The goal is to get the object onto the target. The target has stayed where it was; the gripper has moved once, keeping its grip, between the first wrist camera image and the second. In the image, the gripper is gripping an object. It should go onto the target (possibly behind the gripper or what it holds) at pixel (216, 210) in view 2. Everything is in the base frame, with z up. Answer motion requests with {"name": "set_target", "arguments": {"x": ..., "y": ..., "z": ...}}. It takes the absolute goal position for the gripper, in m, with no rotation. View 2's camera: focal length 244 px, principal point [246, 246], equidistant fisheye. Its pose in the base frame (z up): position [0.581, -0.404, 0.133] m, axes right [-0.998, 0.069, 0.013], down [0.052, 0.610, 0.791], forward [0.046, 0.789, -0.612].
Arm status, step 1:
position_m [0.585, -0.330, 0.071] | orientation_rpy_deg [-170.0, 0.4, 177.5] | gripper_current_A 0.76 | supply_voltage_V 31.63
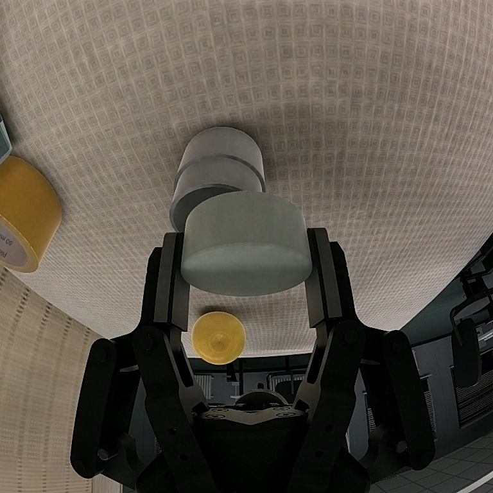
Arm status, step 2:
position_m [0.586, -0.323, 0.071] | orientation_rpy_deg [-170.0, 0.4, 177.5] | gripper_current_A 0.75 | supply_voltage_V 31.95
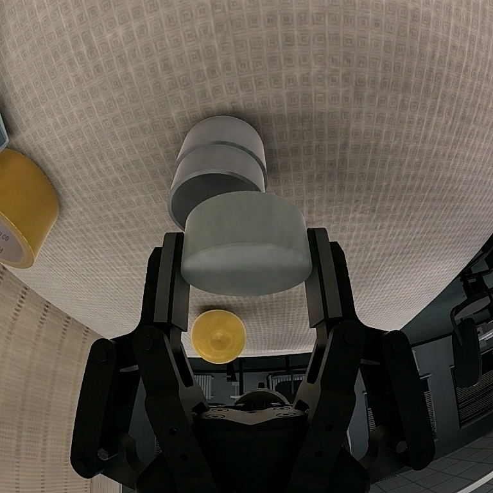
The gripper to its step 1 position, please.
{"name": "set_target", "arguments": {"x": 0.585, "y": -0.330, "z": 0.071}}
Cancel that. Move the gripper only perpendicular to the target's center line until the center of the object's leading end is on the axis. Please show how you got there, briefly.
Now at [0.586, -0.323, 0.071]
Move by [0.013, -0.005, 0.000]
x: 0.586 + 0.013 = 0.599
y: -0.323 - 0.005 = -0.328
z: 0.071 + 0.000 = 0.071
So: {"name": "set_target", "arguments": {"x": 0.599, "y": -0.328, "z": 0.071}}
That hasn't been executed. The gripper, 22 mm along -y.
{"name": "set_target", "arguments": {"x": 0.586, "y": -0.345, "z": 0.071}}
